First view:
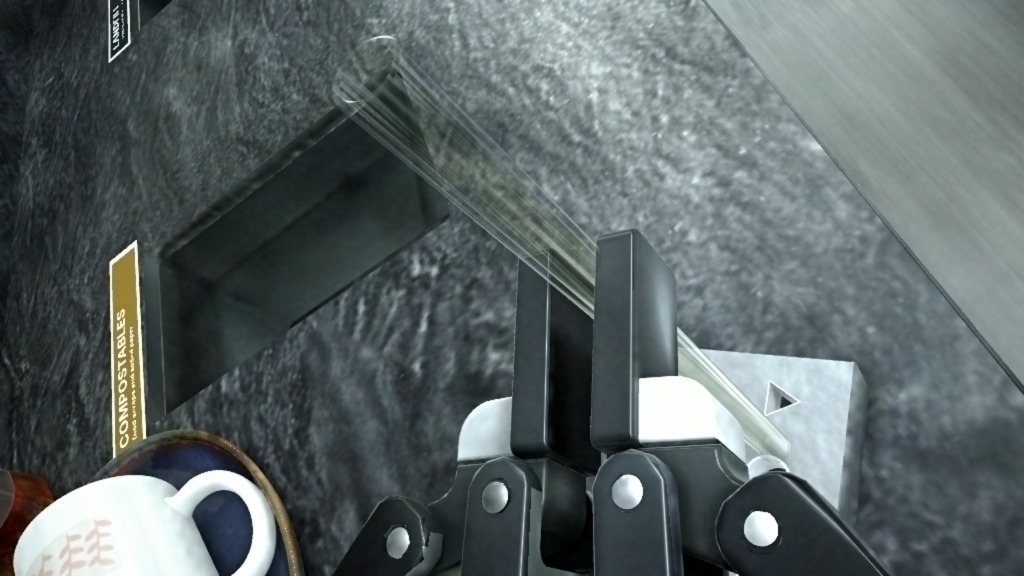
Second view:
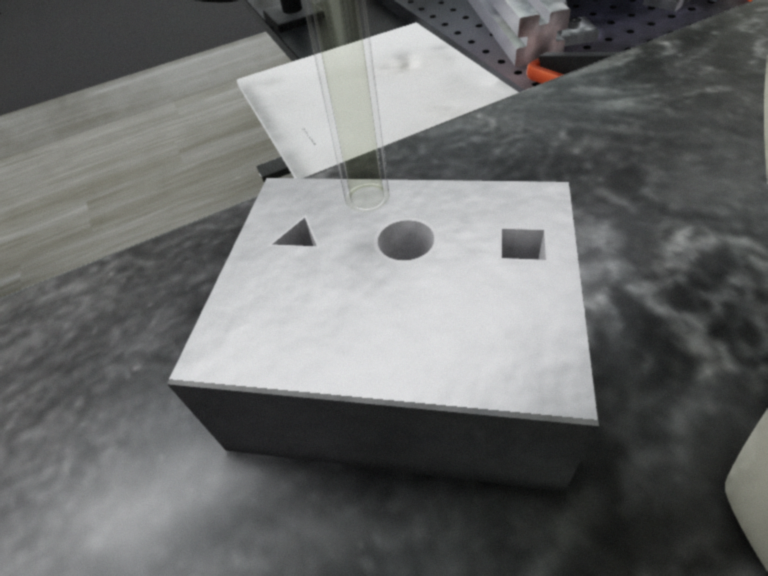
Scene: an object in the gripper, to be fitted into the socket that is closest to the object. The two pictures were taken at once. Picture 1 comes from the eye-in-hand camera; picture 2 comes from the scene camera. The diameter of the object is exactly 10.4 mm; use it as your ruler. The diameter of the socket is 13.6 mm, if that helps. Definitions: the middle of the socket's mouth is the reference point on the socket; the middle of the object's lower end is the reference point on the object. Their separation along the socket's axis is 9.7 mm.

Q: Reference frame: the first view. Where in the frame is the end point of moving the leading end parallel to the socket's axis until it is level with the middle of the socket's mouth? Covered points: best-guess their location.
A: (780, 453)
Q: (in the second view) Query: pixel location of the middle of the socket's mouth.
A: (405, 239)
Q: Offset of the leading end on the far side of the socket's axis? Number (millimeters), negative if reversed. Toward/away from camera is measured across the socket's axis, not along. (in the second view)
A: +5
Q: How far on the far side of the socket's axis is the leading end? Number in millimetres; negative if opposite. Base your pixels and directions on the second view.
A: +5
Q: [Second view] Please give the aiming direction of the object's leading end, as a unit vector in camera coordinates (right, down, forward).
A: [0.11, 0.64, 0.76]
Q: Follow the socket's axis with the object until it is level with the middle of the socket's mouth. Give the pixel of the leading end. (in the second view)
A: (372, 228)
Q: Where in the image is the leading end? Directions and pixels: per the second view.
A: (367, 198)
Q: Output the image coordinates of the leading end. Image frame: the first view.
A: (774, 447)
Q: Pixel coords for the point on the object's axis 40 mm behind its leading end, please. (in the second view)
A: (336, 16)
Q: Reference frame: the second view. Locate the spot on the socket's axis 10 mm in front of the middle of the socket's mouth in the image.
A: (402, 207)
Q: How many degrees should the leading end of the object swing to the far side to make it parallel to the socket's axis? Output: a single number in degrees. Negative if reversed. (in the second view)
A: -0.1
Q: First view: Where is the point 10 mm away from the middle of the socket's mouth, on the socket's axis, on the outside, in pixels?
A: (759, 472)
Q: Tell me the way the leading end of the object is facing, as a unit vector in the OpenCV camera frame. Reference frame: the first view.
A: [0.50, 0.38, 0.78]
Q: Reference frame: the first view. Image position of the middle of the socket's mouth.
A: (766, 478)
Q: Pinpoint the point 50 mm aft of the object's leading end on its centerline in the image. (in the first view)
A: (731, 408)
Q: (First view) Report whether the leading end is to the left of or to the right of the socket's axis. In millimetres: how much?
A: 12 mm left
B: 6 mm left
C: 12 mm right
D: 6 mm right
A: D
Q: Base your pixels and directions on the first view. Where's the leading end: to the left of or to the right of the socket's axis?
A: Right
